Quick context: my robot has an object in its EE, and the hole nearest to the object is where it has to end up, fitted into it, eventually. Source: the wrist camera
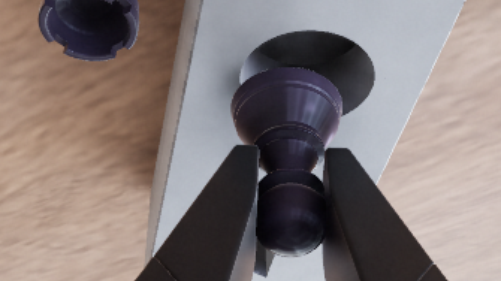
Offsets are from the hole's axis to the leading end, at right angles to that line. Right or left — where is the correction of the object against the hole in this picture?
Right
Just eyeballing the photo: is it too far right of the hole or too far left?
It's too far left.
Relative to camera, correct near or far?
Near
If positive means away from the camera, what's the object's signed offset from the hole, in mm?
+3.3 mm
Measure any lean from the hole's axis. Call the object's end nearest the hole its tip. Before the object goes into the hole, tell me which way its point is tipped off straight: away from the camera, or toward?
Away
